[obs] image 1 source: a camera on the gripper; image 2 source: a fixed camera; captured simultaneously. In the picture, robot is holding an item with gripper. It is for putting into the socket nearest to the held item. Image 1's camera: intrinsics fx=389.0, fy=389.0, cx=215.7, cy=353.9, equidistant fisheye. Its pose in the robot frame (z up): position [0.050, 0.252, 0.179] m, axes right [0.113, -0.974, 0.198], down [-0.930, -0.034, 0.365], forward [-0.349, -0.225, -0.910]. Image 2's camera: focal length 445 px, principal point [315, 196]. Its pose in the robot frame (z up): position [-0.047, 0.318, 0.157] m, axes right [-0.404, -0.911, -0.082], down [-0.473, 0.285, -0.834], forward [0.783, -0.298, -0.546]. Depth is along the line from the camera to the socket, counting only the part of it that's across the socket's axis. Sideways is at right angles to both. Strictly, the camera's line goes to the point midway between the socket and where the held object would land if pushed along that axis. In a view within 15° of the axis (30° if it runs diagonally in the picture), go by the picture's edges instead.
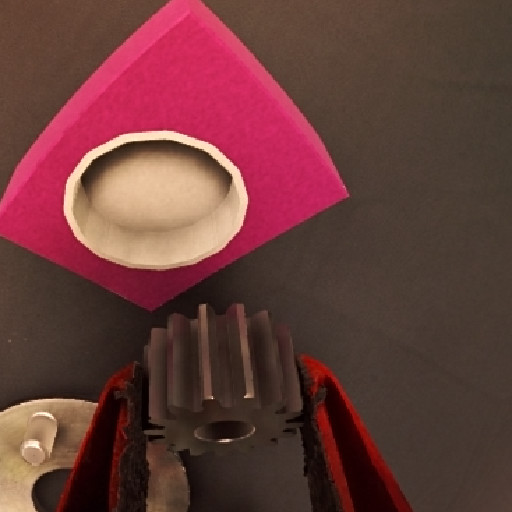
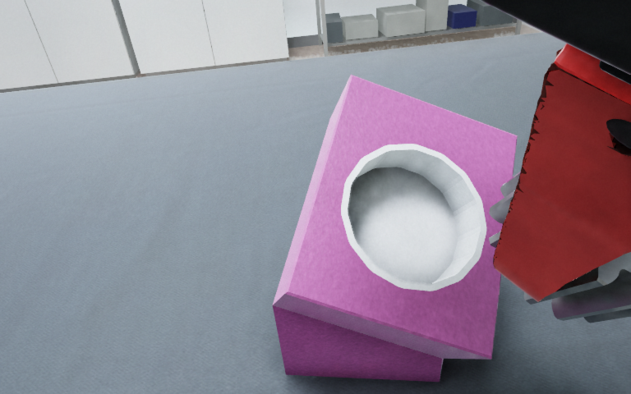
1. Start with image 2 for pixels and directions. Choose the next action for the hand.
Tilt the item's tail end 3.7° down in the image, pivoting on its leading end. Move the item 25.8 mm up in the image and 18.7 mm toward the camera. Then push it straight in.
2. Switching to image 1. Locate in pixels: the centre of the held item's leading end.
[218, 348]
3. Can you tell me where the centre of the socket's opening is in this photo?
[155, 210]
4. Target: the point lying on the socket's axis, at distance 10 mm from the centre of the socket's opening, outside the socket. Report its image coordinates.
[154, 236]
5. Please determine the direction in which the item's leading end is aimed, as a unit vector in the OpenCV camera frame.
[-0.06, -0.85, 0.53]
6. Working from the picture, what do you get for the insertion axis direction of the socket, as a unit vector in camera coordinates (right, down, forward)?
[-0.08, -0.88, 0.47]
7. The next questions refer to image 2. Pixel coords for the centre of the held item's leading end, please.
[562, 241]
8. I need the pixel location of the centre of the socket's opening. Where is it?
[415, 213]
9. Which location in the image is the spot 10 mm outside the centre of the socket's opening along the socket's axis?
[429, 203]
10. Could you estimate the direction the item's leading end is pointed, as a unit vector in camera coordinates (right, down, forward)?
[-0.15, 0.37, 0.92]
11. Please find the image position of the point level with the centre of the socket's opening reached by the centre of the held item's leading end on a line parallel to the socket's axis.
[500, 262]
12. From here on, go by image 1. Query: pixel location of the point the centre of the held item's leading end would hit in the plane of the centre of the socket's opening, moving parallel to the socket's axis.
[211, 272]
